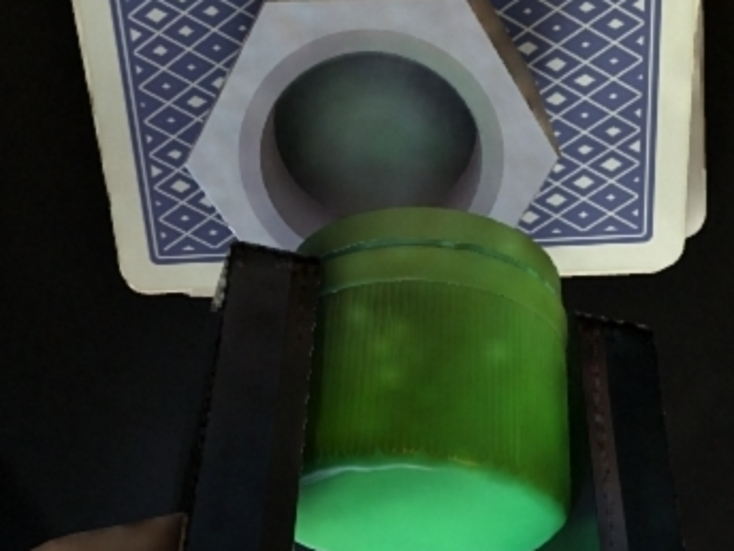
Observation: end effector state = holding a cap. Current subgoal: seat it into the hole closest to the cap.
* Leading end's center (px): [422, 285]
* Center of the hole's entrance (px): [370, 161]
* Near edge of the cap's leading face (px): [432, 205]
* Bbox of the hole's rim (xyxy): [259, 51, 482, 262]
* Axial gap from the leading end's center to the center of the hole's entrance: 33.4 mm
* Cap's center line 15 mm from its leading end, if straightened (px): [422, 367]
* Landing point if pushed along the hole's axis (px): [422, 162]
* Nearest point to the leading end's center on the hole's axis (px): [355, 282]

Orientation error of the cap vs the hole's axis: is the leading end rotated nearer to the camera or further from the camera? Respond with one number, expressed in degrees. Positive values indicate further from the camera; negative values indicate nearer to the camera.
-32.3

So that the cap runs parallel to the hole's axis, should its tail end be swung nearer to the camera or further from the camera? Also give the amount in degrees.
32.3° nearer
